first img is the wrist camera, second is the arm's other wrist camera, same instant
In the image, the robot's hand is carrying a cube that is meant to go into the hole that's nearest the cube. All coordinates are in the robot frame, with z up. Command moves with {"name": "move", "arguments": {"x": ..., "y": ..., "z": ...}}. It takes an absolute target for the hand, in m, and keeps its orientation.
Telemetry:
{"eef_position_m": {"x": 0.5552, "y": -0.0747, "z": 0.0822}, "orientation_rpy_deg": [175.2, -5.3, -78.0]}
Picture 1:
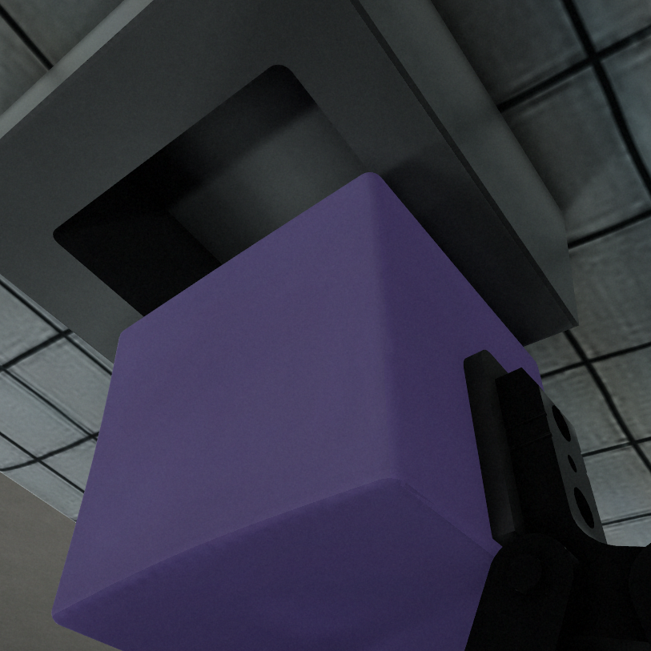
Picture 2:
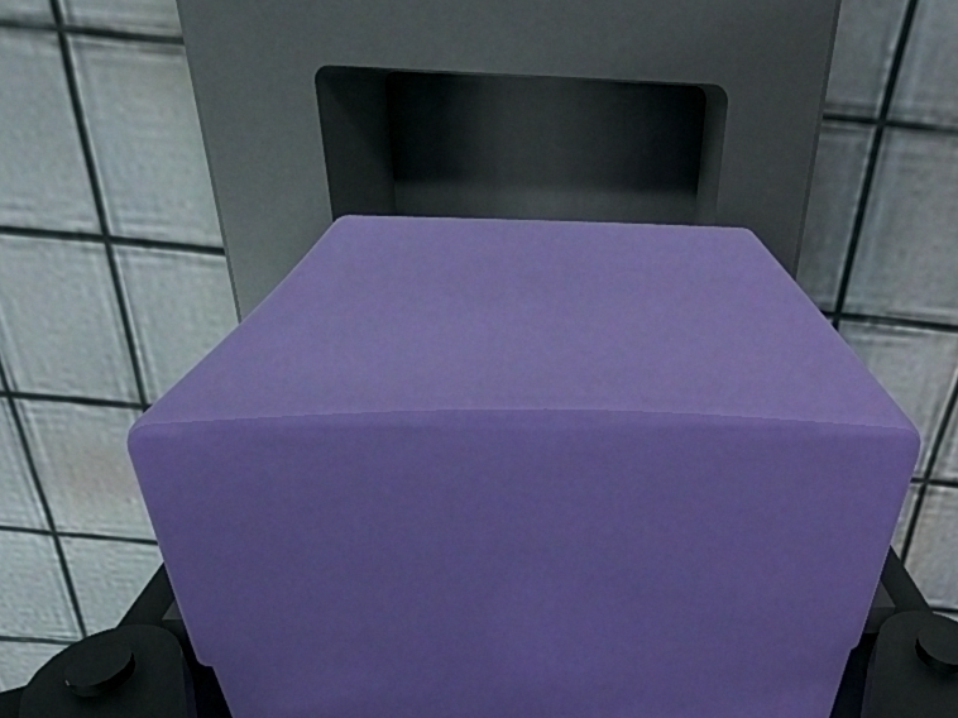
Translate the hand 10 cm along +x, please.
{"name": "move", "arguments": {"x": 0.6552, "y": -0.0747, "z": 0.0822}}
